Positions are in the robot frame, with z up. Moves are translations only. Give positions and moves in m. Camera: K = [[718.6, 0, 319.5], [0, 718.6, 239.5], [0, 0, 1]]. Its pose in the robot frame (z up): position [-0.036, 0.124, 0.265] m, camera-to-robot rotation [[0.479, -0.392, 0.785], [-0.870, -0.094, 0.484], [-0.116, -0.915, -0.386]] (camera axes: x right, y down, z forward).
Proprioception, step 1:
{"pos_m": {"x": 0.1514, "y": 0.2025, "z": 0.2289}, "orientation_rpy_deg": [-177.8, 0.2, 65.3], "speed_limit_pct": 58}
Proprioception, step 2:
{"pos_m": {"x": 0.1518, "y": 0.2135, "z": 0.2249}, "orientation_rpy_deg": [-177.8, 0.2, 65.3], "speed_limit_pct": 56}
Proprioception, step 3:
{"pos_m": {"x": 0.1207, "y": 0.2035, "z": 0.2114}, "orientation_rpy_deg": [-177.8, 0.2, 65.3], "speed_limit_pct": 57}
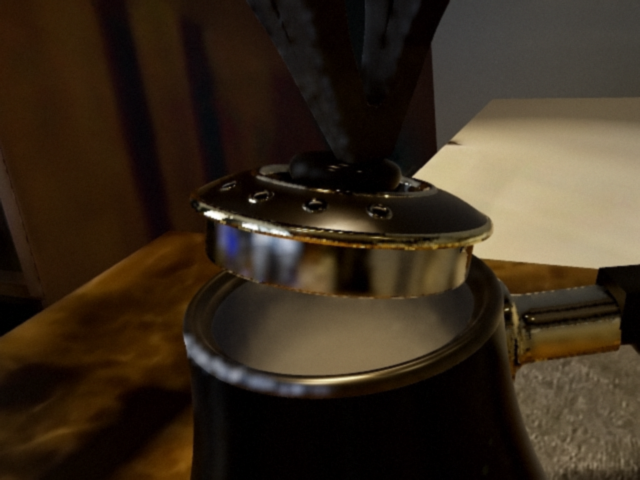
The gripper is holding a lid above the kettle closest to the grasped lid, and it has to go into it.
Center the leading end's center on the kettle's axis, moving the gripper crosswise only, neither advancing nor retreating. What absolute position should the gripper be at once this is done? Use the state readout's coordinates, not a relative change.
{"x": 0.1289, "y": 0.2084, "z": 0.2114}
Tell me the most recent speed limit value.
57%
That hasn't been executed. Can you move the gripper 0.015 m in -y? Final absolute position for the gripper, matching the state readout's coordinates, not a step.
{"x": 0.1207, "y": 0.1885, "z": 0.2114}
